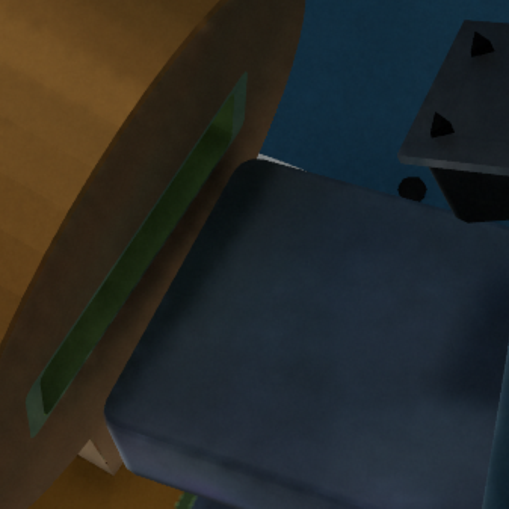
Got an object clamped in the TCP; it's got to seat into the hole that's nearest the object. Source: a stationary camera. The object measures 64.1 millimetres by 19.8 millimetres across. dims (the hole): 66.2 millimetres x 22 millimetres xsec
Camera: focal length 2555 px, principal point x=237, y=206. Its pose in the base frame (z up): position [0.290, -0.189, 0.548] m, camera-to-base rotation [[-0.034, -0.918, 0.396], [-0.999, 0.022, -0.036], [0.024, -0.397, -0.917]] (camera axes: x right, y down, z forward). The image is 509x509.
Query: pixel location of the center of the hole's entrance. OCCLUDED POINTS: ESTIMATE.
x=140, y=253
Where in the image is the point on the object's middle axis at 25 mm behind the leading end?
x=296, y=344
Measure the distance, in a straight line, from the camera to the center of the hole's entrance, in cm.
47.0 cm
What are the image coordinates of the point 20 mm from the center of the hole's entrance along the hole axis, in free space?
x=233, y=306
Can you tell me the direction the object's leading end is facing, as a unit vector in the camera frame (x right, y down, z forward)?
[-0.88, -0.25, 0.41]
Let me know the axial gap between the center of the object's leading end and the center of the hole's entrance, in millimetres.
8
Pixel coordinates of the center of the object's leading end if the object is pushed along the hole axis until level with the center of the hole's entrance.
x=145, y=289
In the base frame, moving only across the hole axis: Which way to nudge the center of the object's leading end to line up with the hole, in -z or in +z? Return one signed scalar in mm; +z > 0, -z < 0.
21
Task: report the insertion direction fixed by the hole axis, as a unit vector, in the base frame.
[0.55, 0.84, 0.00]
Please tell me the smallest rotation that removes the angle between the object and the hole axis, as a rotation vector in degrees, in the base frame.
[14, -9, -7]
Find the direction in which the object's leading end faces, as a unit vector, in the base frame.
[0.42, 0.86, -0.29]
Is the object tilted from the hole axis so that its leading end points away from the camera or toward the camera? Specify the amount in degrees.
14° away
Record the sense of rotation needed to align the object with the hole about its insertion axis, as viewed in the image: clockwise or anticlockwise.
anticlockwise
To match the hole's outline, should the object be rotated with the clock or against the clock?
against
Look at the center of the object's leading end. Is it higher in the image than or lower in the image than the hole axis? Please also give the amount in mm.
5 mm lower
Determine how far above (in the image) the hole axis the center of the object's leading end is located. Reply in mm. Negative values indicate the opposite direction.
-5
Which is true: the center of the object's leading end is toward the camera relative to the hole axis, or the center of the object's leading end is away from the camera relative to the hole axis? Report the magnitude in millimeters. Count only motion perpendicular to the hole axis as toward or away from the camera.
21 mm away
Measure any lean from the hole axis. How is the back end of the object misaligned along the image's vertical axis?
Tilted up
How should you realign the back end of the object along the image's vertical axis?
Tilt it down
